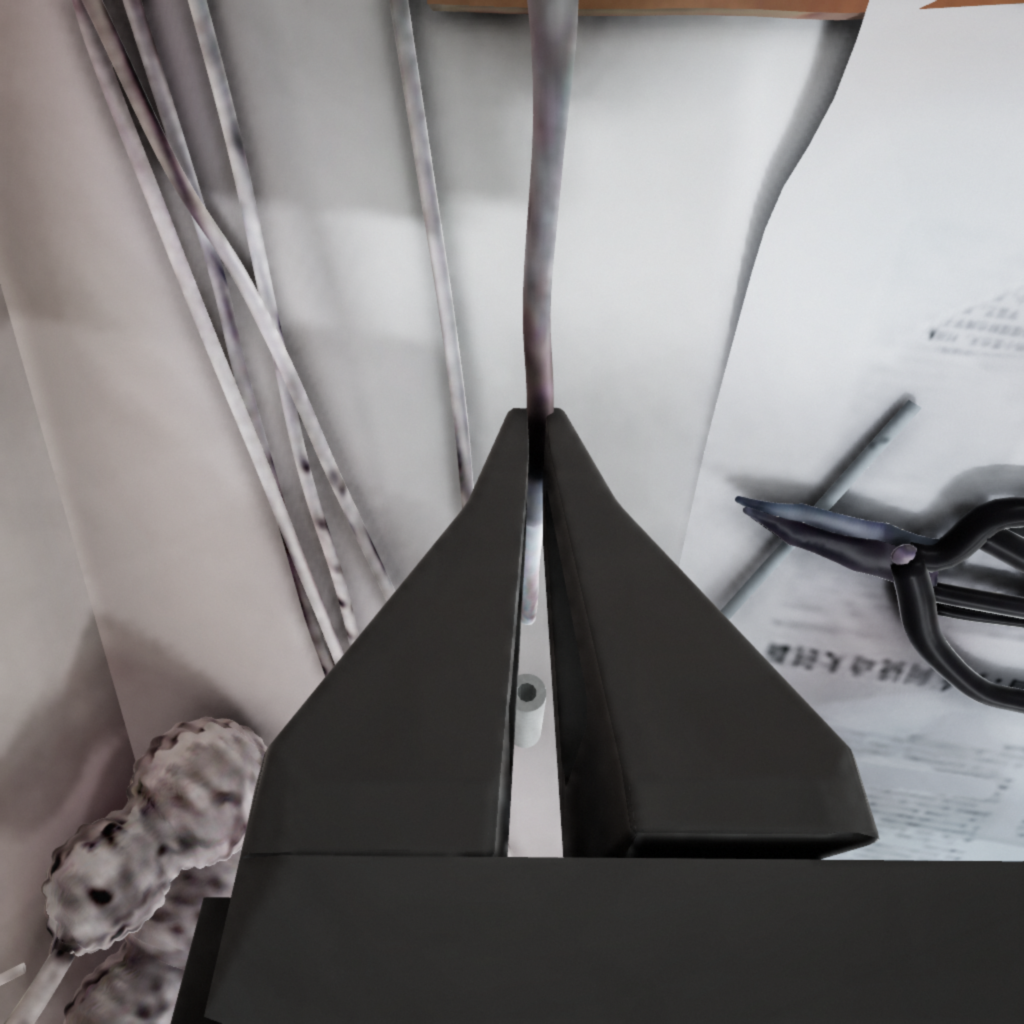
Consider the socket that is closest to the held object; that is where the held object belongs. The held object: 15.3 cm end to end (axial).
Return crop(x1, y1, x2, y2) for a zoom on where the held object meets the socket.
crop(440, 570, 610, 740)
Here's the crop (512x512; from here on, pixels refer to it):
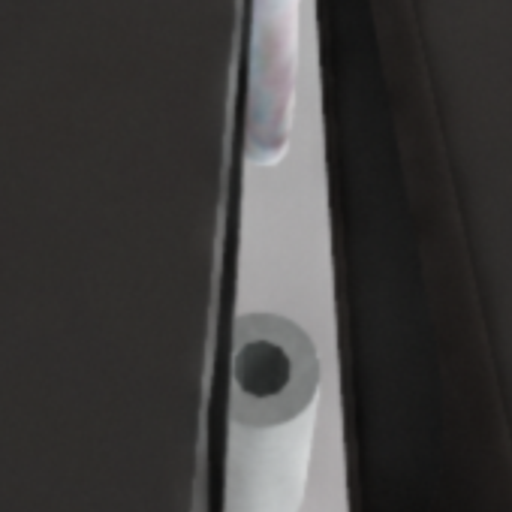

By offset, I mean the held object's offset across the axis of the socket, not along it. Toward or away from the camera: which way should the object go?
Toward the camera

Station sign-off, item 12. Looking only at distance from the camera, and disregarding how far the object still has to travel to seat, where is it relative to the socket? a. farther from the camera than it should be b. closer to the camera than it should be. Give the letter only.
a

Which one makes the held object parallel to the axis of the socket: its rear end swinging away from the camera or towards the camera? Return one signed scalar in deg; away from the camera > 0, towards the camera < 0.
0
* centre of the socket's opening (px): (261, 368)
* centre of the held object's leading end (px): (263, 144)
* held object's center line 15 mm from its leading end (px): (265, 68)
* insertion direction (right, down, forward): [0.00, 0.58, 0.81]
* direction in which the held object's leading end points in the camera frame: [0.01, 0.59, 0.81]
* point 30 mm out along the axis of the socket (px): (269, 263)
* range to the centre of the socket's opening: 20.7 cm
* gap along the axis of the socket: 37.0 mm
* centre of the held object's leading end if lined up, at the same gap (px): (270, 234)
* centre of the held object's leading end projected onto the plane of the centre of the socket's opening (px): (256, 287)
